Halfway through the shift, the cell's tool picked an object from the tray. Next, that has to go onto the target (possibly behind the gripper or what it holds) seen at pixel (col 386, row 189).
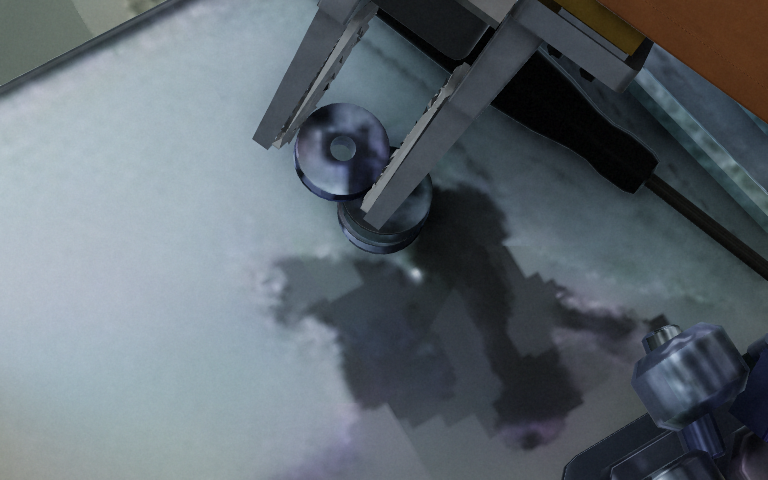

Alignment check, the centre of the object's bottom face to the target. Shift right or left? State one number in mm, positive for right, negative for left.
12
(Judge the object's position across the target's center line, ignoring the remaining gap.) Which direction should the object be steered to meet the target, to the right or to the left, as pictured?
It should be steered to the right.
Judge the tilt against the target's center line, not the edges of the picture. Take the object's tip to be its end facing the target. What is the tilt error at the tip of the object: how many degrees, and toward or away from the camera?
4° away from the camera
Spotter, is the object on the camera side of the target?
No
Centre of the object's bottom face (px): [339, 156]
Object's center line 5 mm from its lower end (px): [341, 152]
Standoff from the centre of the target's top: 2 mm
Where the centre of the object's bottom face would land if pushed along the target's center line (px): [339, 159]
